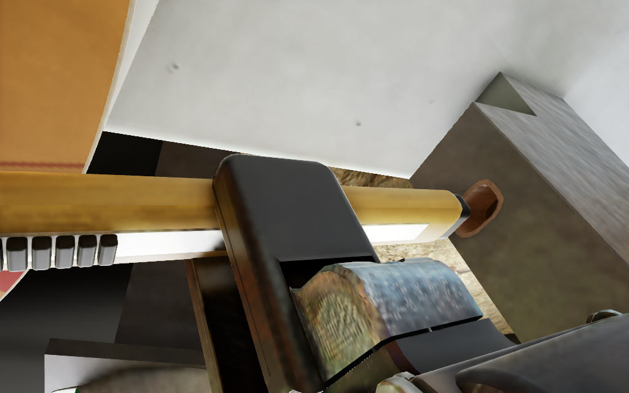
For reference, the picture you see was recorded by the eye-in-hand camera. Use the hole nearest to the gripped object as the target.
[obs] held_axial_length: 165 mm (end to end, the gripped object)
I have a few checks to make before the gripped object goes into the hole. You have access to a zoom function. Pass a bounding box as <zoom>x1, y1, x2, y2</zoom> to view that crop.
<zoom>310, 110, 550, 350</zoom>
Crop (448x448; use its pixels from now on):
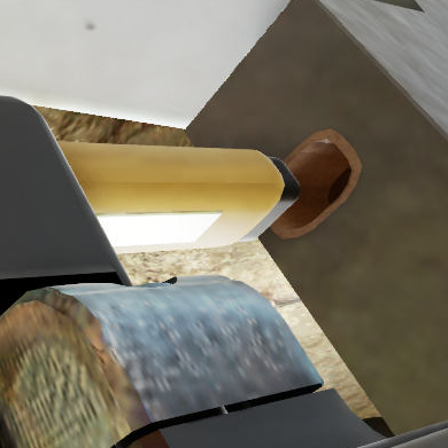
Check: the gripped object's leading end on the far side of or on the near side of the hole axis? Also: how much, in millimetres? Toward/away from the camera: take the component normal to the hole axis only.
5 mm to the near side
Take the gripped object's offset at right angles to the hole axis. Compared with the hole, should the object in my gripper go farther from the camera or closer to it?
It should go farther from the camera.
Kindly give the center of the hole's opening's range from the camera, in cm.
12.8 cm
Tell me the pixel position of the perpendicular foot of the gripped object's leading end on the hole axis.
(240, 186)
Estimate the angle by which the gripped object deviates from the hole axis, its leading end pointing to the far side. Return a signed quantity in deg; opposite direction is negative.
-1
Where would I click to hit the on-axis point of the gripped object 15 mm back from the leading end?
(192, 200)
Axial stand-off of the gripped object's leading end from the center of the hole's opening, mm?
16 mm
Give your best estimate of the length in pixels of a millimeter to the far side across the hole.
5.7
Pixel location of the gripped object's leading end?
(268, 199)
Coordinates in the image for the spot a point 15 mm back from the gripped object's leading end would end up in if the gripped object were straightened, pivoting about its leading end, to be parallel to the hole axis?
(194, 201)
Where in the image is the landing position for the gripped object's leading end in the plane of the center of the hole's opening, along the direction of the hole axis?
(334, 197)
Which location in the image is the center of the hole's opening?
(306, 186)
